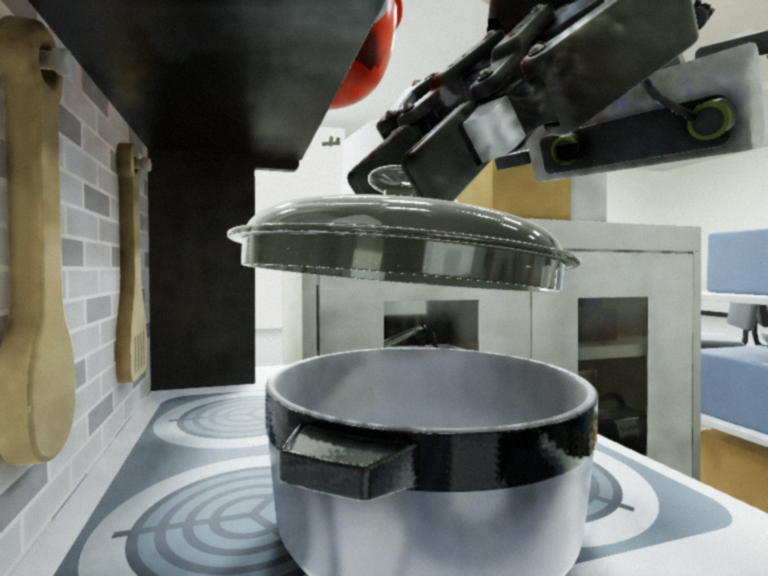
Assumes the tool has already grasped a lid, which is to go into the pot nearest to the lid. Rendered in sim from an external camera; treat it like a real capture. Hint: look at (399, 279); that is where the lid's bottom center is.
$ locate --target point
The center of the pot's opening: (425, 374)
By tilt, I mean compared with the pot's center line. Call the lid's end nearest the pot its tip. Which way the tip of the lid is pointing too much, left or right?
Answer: It points too much to the left.

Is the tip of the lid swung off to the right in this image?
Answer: No.

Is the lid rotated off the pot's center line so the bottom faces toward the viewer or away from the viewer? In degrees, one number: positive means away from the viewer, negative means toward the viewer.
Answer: -3

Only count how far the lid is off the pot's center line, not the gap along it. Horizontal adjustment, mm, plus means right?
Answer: 10 mm

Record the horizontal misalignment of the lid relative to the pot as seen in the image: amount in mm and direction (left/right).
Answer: 10 mm left

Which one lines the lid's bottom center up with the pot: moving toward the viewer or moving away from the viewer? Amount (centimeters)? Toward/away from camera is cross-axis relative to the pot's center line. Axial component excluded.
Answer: away, 1.2 cm

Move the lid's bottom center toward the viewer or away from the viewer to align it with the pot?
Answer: away
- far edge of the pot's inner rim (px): (422, 348)
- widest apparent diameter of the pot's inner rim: 313 px
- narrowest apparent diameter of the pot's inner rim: 77 px
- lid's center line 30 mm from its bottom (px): (406, 199)
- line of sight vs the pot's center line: 77 deg
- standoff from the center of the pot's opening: 3.8 cm
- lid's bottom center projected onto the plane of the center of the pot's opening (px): (398, 381)
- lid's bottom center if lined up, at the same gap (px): (426, 279)
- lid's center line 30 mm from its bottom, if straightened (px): (399, 198)
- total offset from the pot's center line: 1.6 cm
